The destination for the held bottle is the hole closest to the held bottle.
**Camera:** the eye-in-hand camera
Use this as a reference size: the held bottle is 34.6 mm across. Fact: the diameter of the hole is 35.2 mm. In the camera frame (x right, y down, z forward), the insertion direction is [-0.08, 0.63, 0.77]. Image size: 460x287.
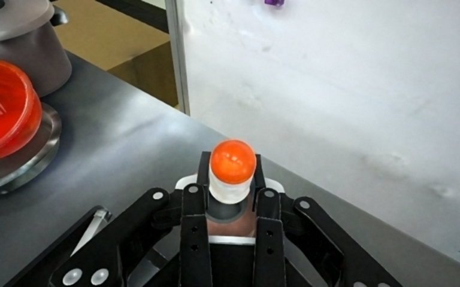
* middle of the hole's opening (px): [222, 198]
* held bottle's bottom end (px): [229, 183]
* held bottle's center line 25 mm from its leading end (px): [231, 173]
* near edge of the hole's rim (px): [219, 219]
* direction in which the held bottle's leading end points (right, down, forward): [-0.05, 0.45, 0.89]
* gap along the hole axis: 9.8 mm
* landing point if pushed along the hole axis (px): [228, 188]
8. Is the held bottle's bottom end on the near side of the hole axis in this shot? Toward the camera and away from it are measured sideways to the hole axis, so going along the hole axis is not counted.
no
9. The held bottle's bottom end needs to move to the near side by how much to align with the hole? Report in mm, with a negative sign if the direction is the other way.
9.6
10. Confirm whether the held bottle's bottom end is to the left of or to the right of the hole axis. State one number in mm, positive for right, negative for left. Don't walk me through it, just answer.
3.6
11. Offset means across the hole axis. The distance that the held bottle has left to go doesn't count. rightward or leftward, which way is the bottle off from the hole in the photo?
rightward
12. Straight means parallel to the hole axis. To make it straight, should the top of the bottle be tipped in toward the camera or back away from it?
It should be tipped 13 degrees back away from the camera.
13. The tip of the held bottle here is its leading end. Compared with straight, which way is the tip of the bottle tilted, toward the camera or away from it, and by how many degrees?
Away from the camera, 13°
